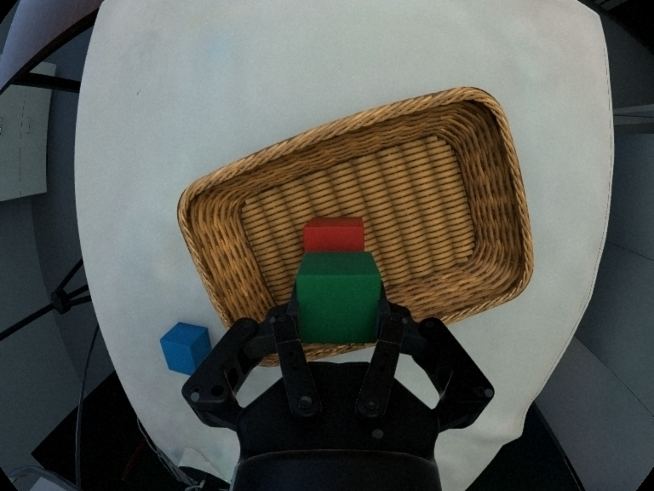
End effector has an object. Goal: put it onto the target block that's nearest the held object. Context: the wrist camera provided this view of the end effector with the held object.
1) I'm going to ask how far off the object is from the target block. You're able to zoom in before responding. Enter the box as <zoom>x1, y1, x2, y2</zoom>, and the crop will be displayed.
<zoom>250, 200, 410, 360</zoom>
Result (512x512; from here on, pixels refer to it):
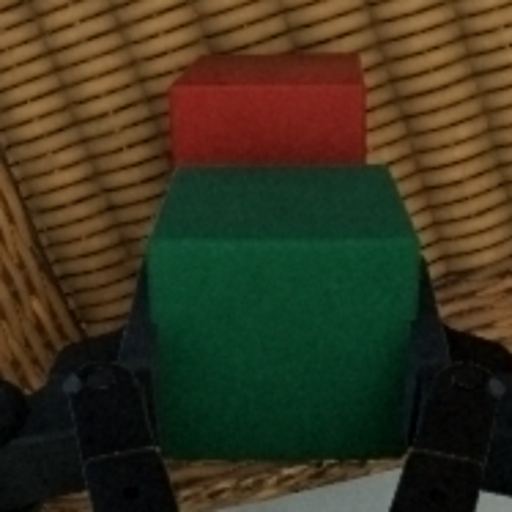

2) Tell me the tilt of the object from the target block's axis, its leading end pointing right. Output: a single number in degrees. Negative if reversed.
-3

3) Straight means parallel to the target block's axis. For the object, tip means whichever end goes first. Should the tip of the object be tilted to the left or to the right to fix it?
The tip should be tilted to the right.

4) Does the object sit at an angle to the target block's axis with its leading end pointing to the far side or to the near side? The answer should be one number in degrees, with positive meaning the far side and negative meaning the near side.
1

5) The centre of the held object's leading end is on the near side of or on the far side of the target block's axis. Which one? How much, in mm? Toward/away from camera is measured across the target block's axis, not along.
Far side, 14.3 mm

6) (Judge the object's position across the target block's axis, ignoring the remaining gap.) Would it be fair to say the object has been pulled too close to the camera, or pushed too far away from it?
pushed

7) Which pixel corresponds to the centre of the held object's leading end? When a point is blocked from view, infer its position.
[282, 260]

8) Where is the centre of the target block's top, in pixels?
[268, 179]

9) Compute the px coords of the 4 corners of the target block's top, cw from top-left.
[166, 85], [366, 81], [366, 269], [177, 269]

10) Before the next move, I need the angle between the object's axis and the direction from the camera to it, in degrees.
22 degrees

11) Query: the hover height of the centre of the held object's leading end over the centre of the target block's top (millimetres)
15.7 mm

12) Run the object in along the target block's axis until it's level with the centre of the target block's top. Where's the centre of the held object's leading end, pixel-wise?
[286, 237]

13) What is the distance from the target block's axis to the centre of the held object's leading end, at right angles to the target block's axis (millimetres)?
16.1 mm
